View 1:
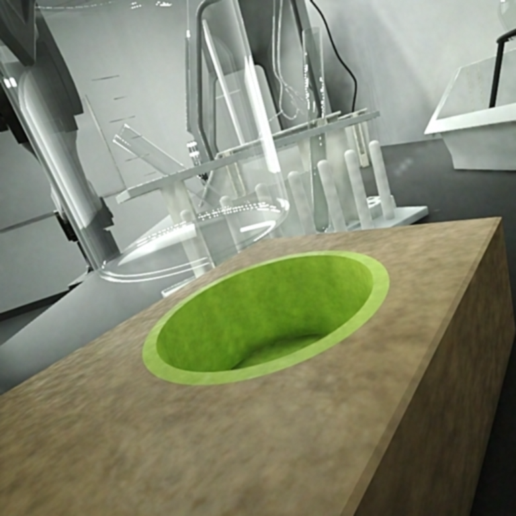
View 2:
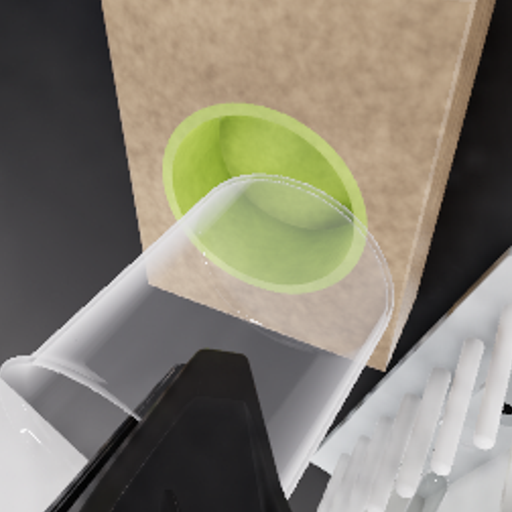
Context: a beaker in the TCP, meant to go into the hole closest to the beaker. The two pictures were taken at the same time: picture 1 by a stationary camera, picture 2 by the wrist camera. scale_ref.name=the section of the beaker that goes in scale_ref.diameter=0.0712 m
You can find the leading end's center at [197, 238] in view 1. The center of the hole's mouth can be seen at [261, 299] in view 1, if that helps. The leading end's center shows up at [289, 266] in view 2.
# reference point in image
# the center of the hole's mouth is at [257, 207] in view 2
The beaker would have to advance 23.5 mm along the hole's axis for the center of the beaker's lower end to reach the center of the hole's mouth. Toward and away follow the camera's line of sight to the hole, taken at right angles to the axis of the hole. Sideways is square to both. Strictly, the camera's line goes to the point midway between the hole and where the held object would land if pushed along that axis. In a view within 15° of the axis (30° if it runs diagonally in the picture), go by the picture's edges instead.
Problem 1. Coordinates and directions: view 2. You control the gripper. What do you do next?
Swing the beaker's rear end 4° right, pivoting on its leading end. Shift the beaker 2.1 cm left and 1.0 cm to the far side. Then slide it straight in.
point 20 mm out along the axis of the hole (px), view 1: [241, 244]
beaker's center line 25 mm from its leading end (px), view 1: [172, 171]
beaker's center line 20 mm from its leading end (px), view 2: [259, 304]
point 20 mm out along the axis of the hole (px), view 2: [232, 239]
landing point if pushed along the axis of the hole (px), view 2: [316, 225]
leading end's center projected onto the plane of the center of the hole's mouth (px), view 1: [219, 295]
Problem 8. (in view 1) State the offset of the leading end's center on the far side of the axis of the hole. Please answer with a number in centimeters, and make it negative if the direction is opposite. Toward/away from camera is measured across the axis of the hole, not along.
1.9
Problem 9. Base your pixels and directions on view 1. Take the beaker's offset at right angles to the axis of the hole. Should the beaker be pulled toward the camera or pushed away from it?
pulled
